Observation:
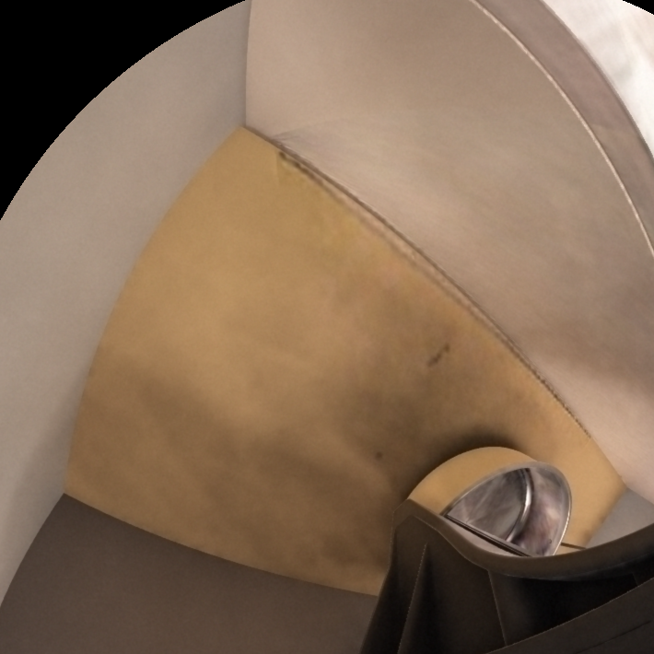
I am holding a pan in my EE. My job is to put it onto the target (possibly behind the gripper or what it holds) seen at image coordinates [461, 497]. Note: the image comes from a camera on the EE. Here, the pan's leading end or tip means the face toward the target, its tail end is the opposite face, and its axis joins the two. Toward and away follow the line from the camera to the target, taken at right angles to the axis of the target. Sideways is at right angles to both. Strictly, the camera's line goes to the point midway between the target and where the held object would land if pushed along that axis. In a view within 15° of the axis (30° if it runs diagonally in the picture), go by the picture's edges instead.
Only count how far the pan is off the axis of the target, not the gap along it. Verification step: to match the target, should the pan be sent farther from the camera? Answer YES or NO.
NO
